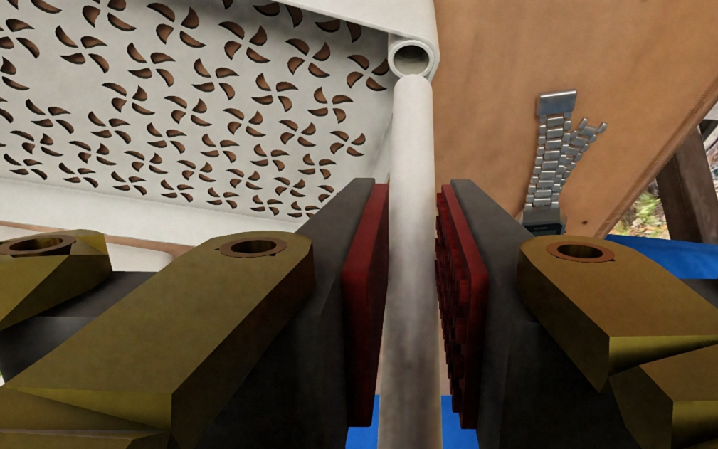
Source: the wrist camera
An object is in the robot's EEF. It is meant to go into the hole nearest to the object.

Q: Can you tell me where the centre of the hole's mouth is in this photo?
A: (411, 61)
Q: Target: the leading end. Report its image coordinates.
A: (413, 91)
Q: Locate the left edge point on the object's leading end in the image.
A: (393, 91)
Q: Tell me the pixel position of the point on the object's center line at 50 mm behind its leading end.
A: (411, 208)
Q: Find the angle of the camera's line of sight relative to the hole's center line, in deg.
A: 40 degrees
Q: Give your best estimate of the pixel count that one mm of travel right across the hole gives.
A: 2.9
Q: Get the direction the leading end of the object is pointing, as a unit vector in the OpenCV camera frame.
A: [0.01, -0.83, 0.56]
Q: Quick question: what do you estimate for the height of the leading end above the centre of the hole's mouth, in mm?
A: 20 mm
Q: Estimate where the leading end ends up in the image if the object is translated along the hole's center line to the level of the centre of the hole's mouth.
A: (412, 47)
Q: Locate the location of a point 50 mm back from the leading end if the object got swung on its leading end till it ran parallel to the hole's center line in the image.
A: (415, 225)
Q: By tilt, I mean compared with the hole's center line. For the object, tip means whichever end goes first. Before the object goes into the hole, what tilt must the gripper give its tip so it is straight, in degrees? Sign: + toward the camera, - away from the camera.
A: +9°
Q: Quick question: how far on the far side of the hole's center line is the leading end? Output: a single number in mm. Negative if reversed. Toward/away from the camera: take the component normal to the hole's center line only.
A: -6
